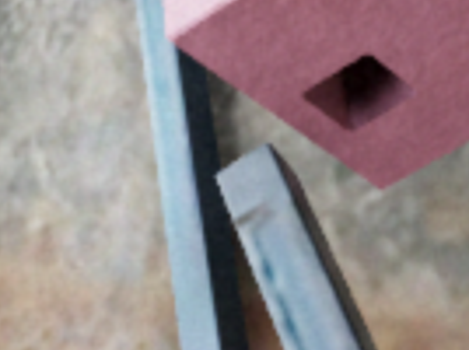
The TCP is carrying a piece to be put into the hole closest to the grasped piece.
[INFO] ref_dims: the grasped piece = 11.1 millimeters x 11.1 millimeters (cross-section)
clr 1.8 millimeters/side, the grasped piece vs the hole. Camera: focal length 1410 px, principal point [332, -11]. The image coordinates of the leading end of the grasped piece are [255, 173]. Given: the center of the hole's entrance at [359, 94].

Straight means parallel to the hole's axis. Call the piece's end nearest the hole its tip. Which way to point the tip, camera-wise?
Toward the camera.
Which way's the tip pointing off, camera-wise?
Away from the camera.
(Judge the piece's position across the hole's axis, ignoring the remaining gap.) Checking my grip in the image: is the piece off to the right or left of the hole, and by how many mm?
Left, 19.5 mm
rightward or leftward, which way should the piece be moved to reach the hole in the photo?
rightward
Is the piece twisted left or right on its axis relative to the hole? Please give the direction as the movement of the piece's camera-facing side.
Right
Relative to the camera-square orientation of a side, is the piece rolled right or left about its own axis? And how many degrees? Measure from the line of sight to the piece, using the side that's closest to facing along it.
12° left
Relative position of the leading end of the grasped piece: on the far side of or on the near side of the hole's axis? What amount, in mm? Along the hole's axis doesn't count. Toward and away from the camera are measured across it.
11.8 mm to the far side
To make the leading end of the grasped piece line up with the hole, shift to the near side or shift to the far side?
Near side
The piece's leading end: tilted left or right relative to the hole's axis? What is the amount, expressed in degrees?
12° left
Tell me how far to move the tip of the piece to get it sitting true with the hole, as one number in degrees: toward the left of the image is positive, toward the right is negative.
-12°
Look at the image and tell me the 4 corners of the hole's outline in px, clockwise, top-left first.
[298, 95], [368, 52], [419, 92], [351, 133]
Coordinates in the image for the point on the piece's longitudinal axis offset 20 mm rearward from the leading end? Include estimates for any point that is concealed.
[291, 256]
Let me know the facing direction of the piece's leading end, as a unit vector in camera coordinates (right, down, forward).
[-0.33, -0.57, 0.75]
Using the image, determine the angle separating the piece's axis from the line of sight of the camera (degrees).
47
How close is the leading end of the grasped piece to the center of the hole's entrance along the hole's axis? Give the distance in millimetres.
4.1 mm
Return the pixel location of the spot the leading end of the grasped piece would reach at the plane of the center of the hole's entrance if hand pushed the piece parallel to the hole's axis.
[253, 154]
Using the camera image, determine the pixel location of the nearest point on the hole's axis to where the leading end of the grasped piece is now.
[363, 112]
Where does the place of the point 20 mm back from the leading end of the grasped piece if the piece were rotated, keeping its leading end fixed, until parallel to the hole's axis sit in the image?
[267, 271]
